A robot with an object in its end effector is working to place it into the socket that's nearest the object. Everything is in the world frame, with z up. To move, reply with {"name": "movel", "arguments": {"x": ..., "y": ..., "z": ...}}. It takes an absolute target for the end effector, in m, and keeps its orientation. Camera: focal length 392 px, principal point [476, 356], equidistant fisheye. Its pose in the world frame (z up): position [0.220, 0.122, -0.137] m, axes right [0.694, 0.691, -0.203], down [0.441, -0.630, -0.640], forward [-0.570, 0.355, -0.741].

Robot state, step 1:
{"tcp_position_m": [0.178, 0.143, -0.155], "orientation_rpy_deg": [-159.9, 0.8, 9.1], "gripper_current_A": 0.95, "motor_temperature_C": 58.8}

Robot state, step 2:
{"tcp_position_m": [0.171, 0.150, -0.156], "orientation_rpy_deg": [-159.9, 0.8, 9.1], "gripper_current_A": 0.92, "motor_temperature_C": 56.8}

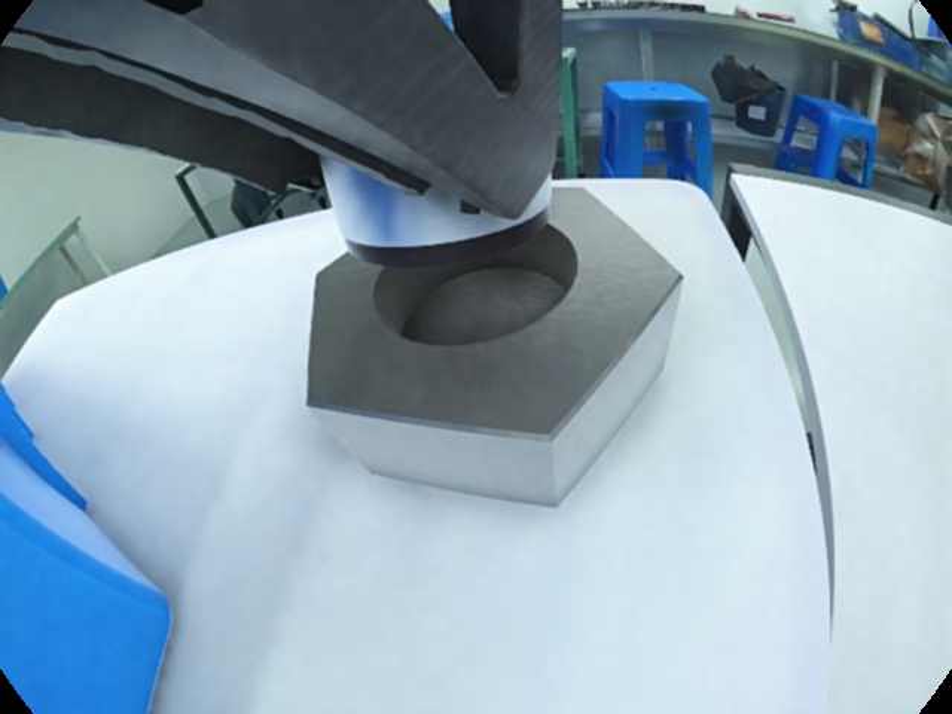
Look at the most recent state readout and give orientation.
[-159.9, 0.8, 9.1]
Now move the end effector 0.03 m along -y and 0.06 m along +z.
{"name": "movel", "arguments": {"x": 0.171, "y": 0.120, "z": -0.096}}
